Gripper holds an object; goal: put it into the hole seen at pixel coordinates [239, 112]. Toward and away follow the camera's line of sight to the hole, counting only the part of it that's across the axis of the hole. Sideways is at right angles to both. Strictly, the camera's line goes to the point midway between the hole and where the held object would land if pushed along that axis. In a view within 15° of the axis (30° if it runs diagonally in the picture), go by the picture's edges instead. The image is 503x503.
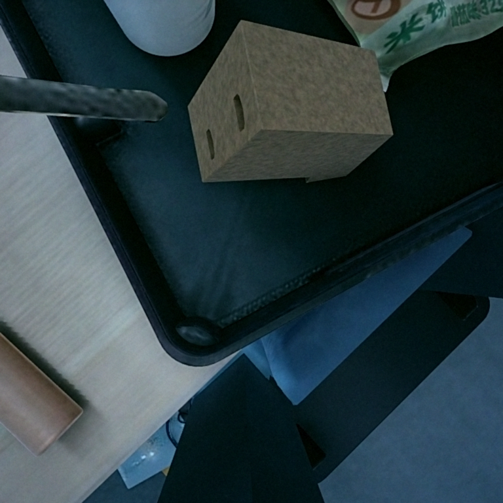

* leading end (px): [166, 108]
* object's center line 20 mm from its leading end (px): [100, 101]
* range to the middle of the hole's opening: 11.8 cm
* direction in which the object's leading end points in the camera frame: [0.82, -0.15, 0.56]
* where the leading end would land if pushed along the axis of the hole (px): [225, 112]

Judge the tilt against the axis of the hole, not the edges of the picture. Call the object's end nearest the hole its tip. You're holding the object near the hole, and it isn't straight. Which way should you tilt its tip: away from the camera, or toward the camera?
toward

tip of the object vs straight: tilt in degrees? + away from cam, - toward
+3.7°

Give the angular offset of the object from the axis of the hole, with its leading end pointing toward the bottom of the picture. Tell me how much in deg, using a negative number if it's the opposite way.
1.7

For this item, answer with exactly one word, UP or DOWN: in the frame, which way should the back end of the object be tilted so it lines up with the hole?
DOWN

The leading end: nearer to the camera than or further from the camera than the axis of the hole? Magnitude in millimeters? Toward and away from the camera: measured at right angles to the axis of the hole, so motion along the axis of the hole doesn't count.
further, 10.1 mm

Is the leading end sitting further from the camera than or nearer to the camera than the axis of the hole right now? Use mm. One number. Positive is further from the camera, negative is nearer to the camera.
10.1
